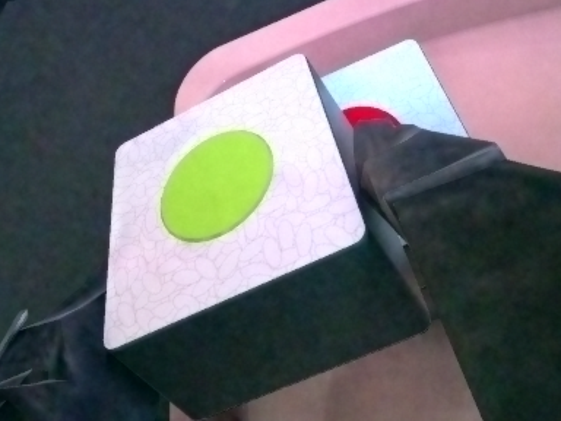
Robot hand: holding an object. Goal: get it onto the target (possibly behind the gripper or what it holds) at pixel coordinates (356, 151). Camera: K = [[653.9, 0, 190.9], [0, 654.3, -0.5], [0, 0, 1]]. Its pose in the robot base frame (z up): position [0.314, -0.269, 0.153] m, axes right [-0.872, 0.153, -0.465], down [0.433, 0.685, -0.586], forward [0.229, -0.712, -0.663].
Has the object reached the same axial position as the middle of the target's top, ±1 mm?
No
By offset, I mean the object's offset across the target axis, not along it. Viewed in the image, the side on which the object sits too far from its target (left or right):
Left
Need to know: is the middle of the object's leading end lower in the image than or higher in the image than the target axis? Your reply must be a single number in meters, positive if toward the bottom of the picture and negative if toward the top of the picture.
0.0207
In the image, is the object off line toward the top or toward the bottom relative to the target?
Toward the bottom
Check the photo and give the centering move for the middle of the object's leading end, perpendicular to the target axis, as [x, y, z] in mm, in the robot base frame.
[-15.8, -18.2, 0.0]
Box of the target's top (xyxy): [243, 33, 510, 288]
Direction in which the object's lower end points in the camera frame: [0.53, 0.72, 0.45]
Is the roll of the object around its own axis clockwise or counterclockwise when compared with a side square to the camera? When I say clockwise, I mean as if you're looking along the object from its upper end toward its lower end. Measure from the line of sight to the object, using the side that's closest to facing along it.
Clockwise
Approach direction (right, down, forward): [0.47, 0.59, 0.66]
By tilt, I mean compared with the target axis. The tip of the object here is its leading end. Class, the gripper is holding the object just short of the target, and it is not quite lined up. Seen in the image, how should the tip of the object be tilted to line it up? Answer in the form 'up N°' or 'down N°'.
up 14°
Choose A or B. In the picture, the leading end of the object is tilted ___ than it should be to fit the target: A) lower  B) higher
A
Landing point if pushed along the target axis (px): (304, 280)
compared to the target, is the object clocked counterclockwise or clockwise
counterclockwise
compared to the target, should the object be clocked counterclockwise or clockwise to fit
clockwise
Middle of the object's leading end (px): (283, 262)
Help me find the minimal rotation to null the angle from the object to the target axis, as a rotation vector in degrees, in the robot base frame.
[-15, -2, 0]
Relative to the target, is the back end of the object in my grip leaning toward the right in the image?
No
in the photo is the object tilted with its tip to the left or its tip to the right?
right
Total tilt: 15 degrees
